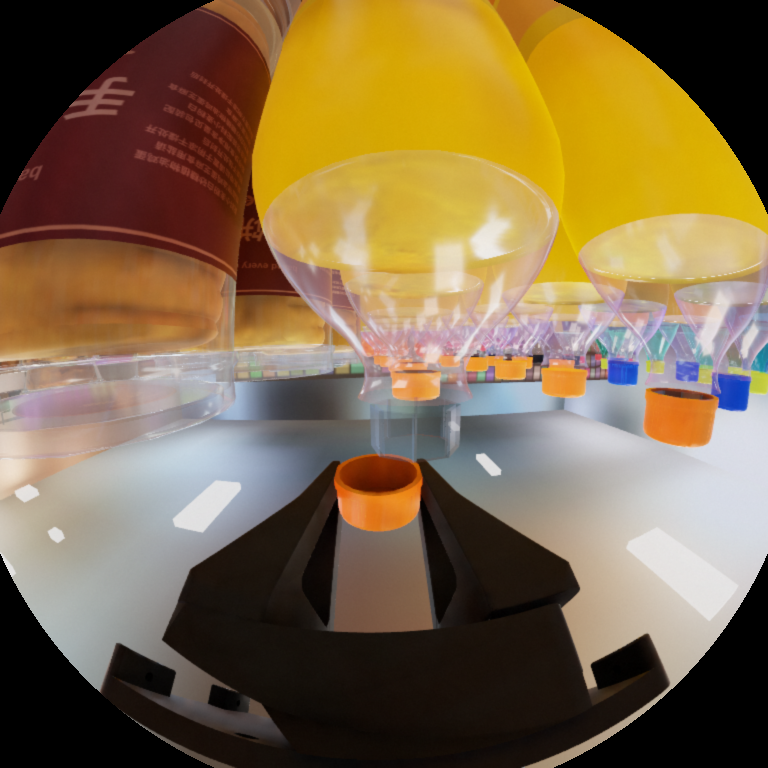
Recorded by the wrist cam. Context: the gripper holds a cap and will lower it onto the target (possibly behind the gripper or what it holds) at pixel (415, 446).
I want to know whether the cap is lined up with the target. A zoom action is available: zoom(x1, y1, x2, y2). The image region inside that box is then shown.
zoom(260, 320, 490, 550)
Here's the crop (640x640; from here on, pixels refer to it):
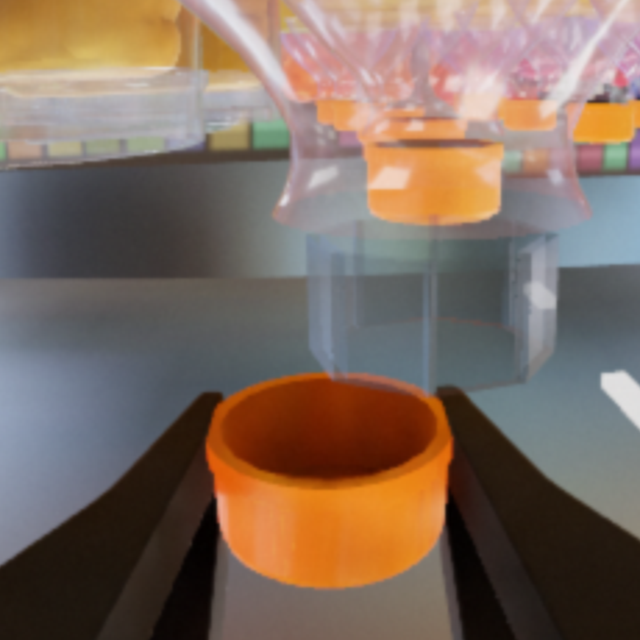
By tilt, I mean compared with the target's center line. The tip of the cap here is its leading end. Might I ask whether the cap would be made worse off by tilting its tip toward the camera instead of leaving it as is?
Yes
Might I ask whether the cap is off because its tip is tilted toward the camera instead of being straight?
Yes
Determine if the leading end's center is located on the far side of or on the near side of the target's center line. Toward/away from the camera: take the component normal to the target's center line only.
far side
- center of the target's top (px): (431, 351)
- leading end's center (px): (328, 423)
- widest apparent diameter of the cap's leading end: 249 px
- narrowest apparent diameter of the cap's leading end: 117 px
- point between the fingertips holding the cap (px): (330, 421)
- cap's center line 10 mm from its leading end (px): (331, 488)
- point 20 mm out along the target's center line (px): (429, 512)
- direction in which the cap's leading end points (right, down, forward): [-0.02, -0.98, -0.19]
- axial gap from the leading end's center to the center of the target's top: 14.2 mm
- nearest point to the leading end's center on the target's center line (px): (430, 468)
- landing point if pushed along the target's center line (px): (326, 317)
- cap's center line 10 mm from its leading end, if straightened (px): (330, 490)
